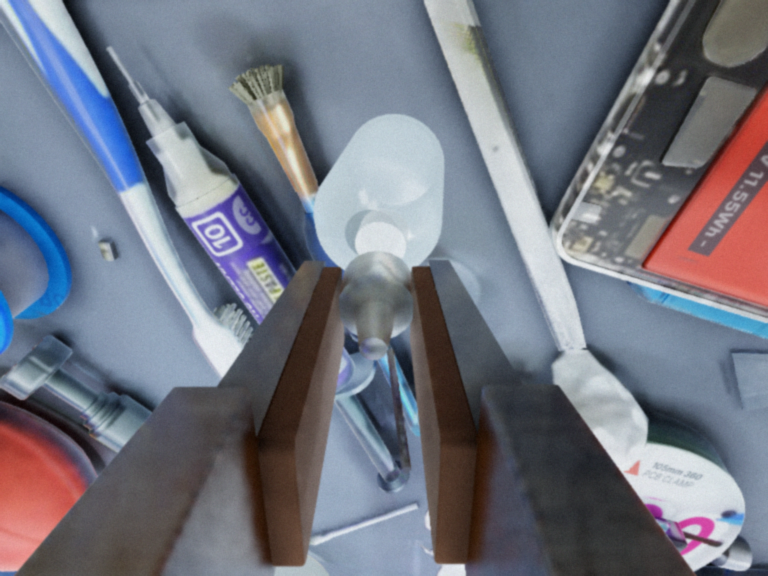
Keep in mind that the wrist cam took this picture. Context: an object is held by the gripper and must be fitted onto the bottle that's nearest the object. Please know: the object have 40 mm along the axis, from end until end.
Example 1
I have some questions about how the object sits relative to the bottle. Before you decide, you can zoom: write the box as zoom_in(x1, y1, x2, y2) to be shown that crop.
zoom_in(240, 140, 540, 440)
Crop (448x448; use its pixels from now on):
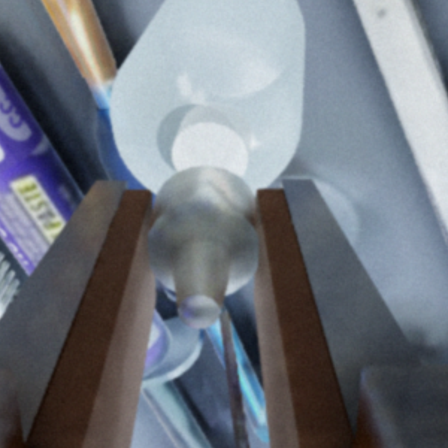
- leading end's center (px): [205, 213]
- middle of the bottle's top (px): [209, 157]
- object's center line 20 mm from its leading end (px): [198, 313]
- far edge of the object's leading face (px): [195, 256]
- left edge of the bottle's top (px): [172, 148]
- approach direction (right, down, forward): [0.11, -0.54, 0.84]
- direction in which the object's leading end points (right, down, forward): [0.02, -0.50, 0.87]
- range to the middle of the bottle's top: 8.7 cm
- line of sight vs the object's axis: 29.4 degrees
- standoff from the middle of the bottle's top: 5.2 mm
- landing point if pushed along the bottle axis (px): [210, 191]
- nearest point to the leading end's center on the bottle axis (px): [204, 177]

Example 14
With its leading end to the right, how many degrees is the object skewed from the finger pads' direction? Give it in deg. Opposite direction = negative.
1.2

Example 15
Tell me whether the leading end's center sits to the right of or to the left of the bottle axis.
right

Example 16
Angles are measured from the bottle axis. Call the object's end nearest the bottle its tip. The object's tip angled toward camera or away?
away

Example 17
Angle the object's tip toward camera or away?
toward

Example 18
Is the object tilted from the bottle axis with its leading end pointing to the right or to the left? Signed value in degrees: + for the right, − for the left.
-4.3

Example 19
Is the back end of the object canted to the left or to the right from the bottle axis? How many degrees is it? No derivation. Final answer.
4.3 degrees right

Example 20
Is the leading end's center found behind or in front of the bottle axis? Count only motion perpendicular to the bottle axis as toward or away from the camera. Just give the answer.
behind
